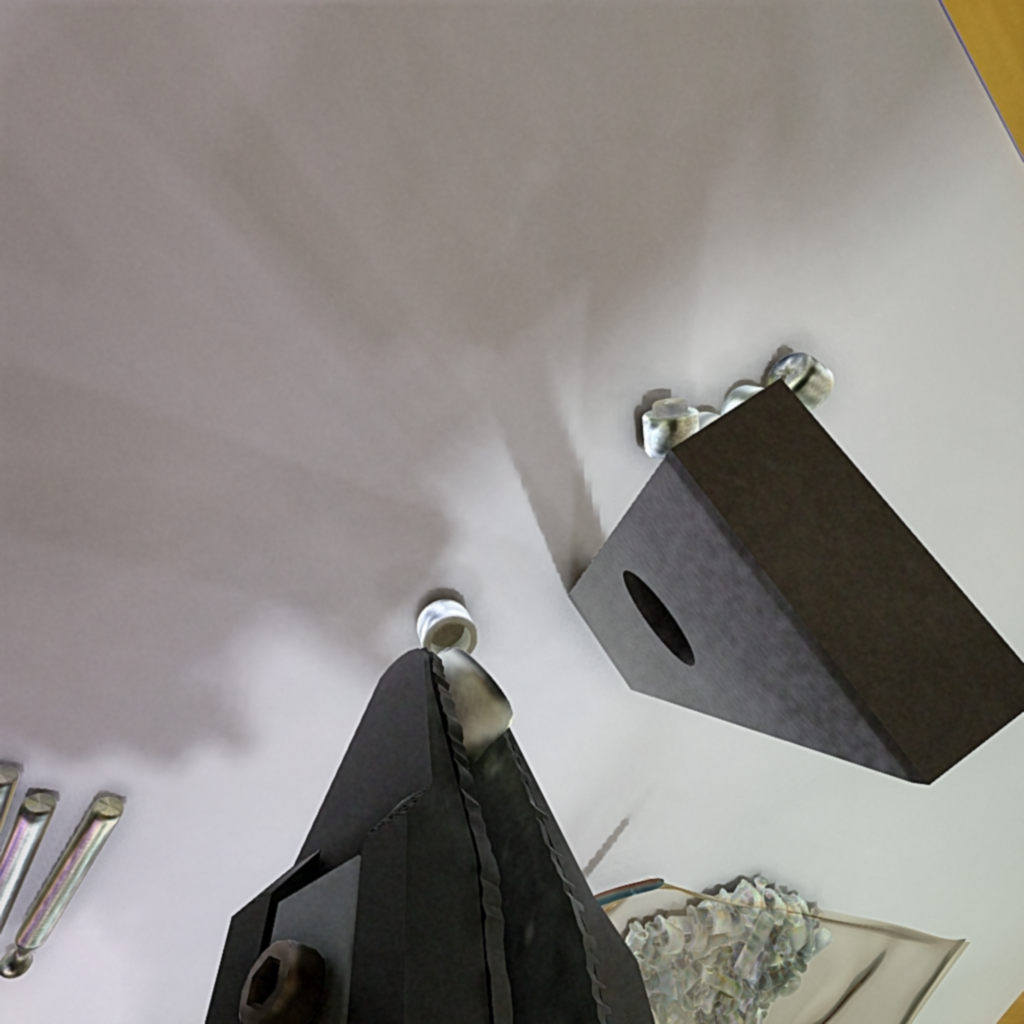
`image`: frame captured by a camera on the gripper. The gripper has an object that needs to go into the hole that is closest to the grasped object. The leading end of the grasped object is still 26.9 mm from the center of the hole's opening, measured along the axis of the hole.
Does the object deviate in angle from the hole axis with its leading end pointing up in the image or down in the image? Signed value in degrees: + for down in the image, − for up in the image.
-9
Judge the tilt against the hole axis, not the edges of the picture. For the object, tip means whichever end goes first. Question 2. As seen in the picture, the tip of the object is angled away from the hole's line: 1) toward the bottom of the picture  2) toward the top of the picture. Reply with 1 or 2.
2
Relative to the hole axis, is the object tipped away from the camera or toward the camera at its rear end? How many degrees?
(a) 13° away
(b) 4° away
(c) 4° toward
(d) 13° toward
d
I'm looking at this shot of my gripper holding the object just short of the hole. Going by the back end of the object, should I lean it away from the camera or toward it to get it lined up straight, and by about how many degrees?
Away from the camera, 13°
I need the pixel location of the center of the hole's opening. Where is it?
(657, 617)
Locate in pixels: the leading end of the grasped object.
(485, 678)
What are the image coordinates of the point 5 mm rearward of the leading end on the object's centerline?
(460, 701)
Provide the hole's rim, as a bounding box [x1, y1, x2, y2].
[623, 570, 694, 666]
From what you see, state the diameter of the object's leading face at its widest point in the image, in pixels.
98
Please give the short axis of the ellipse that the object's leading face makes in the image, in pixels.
15
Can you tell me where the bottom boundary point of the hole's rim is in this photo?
(691, 666)
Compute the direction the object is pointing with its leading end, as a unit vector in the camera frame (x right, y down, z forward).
[0.73, -0.58, 0.36]
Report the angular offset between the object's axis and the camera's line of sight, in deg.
81
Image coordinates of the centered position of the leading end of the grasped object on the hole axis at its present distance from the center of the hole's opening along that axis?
(510, 717)
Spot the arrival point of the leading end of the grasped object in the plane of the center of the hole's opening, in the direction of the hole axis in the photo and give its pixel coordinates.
(632, 579)
